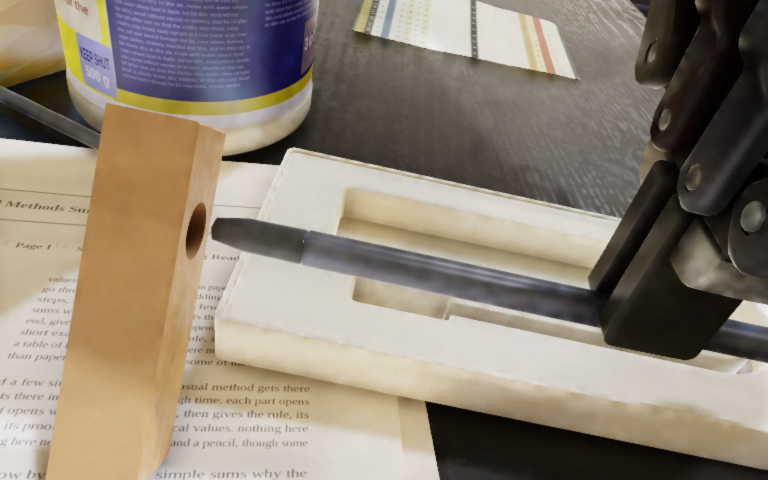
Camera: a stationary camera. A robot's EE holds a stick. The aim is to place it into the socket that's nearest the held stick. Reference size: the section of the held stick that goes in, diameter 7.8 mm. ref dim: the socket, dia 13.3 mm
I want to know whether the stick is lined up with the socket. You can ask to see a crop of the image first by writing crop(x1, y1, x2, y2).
crop(160, 150, 320, 310)
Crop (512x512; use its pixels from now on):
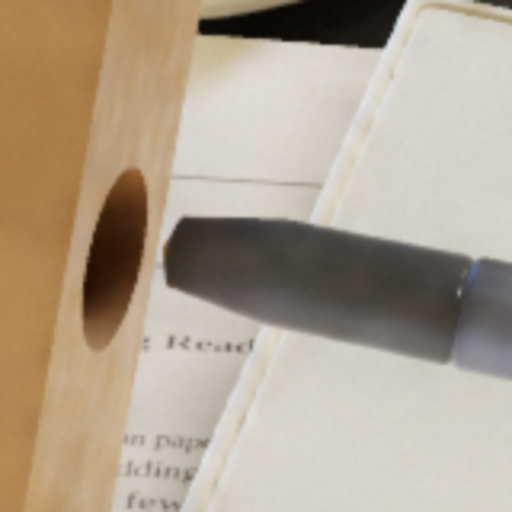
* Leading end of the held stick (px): (162, 248)
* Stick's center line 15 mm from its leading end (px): (373, 293)
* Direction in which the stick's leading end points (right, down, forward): [-0.98, -0.21, -0.05]
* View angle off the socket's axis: 74 degrees
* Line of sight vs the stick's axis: 77 degrees
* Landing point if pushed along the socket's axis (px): (117, 239)
